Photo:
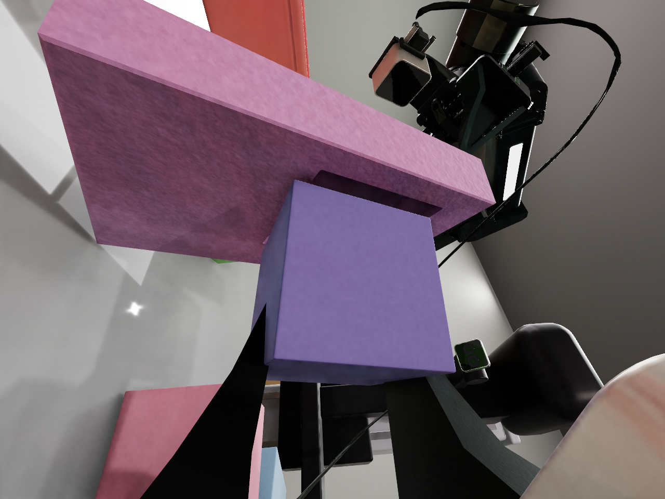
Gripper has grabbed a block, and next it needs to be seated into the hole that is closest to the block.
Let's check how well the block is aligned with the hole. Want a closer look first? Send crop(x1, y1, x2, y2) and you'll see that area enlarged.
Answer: crop(180, 110, 520, 450)
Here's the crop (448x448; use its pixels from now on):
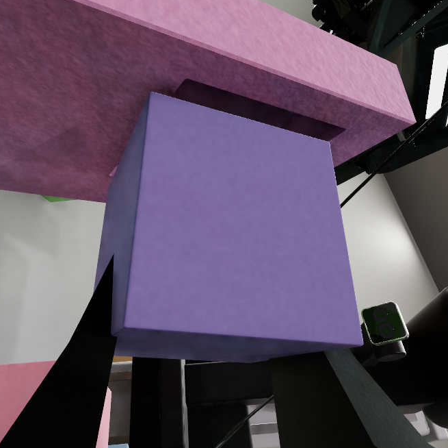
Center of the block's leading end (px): [209, 167]
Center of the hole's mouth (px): [222, 154]
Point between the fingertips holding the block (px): [200, 255]
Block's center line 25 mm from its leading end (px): [208, 234]
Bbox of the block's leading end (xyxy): [107, 89, 334, 214]
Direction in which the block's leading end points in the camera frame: [0.02, -0.87, 0.48]
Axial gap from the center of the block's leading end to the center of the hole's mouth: 7.2 mm
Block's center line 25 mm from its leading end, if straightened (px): [215, 236]
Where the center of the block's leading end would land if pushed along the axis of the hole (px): [207, 149]
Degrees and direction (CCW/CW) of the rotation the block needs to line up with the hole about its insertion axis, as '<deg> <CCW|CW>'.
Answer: 8 CW
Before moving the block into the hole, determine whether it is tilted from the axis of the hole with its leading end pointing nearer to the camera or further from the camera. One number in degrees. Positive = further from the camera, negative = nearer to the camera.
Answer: 5
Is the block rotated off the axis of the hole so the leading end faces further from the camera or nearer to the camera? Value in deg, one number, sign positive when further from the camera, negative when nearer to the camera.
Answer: 5
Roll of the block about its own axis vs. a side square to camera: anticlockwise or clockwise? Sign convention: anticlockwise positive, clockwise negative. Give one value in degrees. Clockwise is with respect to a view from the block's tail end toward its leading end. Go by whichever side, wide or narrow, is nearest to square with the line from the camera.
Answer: -23
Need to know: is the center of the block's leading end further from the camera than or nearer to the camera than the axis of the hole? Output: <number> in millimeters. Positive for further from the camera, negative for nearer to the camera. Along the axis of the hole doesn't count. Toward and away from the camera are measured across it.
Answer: -4.8
